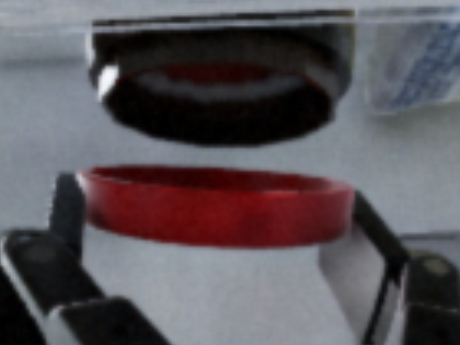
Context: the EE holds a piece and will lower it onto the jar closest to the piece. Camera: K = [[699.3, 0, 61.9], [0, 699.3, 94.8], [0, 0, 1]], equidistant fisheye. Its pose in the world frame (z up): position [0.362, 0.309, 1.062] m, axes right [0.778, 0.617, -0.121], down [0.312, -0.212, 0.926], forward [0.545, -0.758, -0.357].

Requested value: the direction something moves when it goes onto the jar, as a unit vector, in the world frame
[0.00, 0.00, -1.00]
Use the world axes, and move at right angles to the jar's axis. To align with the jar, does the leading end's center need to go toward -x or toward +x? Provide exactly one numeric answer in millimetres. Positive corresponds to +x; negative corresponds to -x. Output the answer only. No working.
-0.5
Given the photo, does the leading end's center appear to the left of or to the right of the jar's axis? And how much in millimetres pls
Right, 0.1 mm
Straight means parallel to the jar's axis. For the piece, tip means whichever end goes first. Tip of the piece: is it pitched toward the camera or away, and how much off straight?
Toward, 20°
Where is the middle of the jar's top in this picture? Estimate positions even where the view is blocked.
(219, 112)
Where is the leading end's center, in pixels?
(216, 177)
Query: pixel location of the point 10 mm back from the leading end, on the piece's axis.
(213, 219)
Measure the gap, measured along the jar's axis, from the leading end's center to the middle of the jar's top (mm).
15.8 mm
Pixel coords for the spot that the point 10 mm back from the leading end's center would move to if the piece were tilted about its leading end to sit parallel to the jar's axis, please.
(213, 219)
